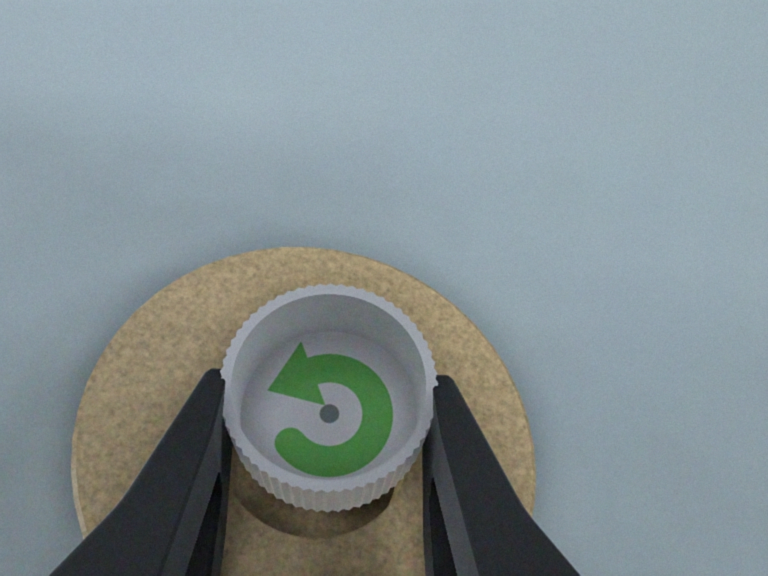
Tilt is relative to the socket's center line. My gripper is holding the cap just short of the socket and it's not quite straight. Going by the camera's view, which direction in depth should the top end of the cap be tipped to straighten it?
Away from the camera
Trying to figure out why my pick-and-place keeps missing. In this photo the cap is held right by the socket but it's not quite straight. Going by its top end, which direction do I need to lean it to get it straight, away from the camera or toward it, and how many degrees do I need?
Away from the camera, 8°
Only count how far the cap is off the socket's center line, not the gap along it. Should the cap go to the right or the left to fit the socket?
It should go to the left.
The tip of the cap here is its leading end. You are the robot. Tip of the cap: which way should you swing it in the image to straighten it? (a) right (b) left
b
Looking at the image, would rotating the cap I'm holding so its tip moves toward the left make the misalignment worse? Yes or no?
No
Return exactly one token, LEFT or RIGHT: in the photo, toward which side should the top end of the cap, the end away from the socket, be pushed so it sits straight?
RIGHT
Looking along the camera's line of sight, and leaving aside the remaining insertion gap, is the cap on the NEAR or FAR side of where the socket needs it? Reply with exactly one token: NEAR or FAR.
FAR
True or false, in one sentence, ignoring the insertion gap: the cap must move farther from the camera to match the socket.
False, it must not move farther from the camera.
